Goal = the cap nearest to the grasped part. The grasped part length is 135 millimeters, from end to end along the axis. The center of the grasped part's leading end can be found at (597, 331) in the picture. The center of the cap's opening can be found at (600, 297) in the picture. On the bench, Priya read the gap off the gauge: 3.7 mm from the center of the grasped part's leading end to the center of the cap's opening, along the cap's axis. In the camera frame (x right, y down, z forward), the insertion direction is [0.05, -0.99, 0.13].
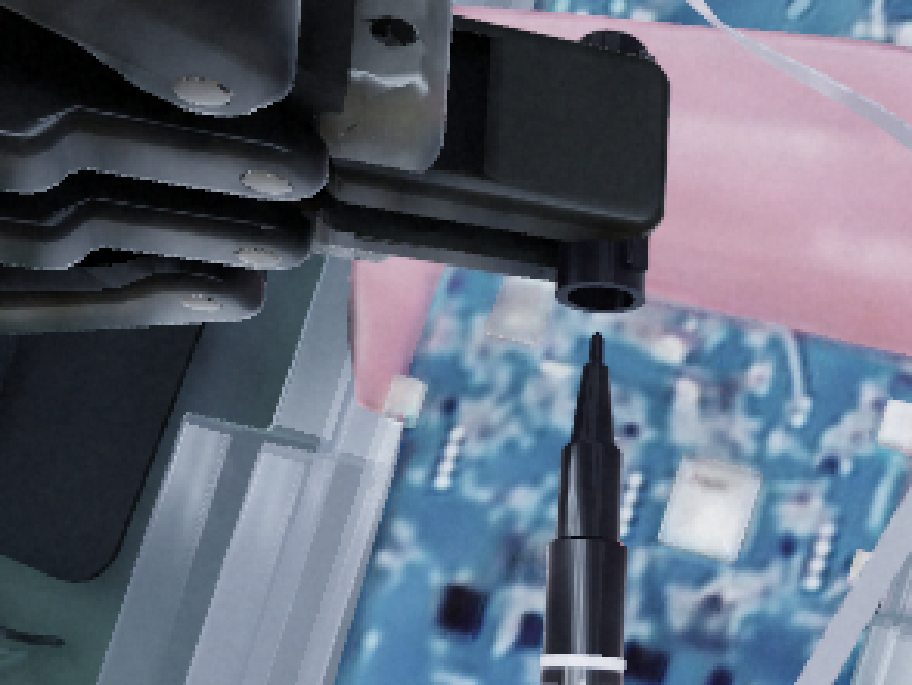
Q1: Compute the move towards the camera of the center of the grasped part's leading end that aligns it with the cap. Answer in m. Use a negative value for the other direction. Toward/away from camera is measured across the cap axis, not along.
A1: 0.0018

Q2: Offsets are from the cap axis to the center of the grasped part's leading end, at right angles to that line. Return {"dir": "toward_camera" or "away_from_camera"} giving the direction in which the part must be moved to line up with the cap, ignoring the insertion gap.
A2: {"dir": "toward_camera"}

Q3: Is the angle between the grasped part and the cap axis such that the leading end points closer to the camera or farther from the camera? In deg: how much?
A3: 0°

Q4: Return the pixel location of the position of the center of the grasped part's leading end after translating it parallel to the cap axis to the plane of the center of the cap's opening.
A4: (599, 302)

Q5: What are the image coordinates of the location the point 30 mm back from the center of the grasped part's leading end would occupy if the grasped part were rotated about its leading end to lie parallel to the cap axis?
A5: (582, 574)

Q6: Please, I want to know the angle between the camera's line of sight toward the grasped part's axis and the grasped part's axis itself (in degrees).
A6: 72°
